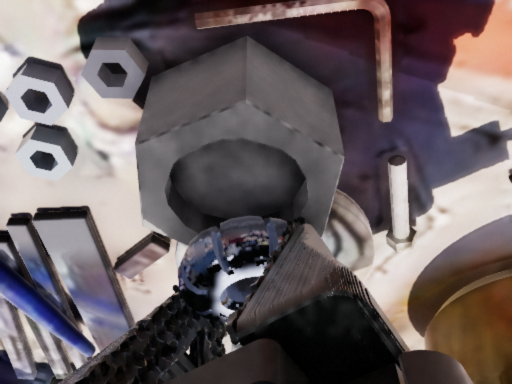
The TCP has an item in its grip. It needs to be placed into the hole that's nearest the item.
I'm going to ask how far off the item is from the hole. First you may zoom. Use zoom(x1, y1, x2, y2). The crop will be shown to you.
zoom(130, 90, 390, 350)
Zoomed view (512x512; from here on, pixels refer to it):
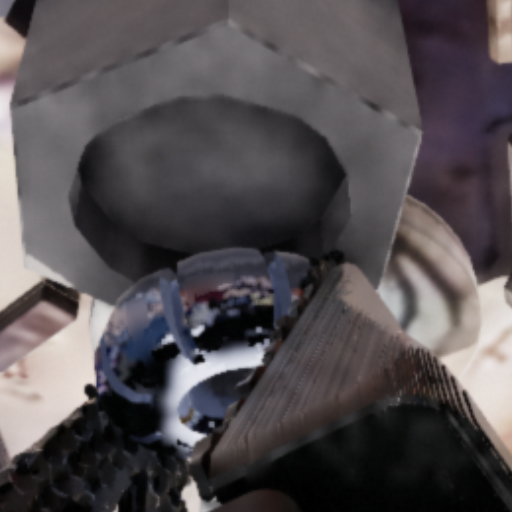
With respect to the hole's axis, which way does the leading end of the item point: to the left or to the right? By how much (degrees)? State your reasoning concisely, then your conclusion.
Leading end at x=222, y=317
10 mm back along its center line: x=232, y=371
If it were straight, that would be at x=221, y=370
The difference has a component of 11.9 px to the right
At about 6.77 px/mm, that's 11.9 / 6.77 = 1.8 mm
Its tail end leans asin(1.8 / 10) = 10° that way, so its leading end points to the left
Answer: 10° left
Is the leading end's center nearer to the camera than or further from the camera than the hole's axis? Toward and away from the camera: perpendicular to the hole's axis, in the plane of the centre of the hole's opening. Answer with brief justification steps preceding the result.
Leading end at x=222, y=317, hole at x=211, y=206
Gap along the axis ≈ 5.1 mm
Pushed straight in, it lands at x=222, y=292
Its miss has a component of 85.4 px further from the camera
Scale that way ≈ 4.52 px/mm
Offset = 85.4 / 4.52 = 18.9 mm
Answer: further
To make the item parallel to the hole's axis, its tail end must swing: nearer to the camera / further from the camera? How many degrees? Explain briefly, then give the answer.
If it were straight, the item would be seen about 50° from end-on
It's seen about 54° from end-on
Its tail end leans 54 - 50 = 4° further from the camera, so its leading end points nearer to the camera
Answer: 4° nearer
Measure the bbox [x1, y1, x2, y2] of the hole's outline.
[68, 94, 352, 299]
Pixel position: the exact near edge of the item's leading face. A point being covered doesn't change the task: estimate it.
x=225, y=240
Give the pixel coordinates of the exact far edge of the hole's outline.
x=209, y=299
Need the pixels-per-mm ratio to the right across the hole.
6.9
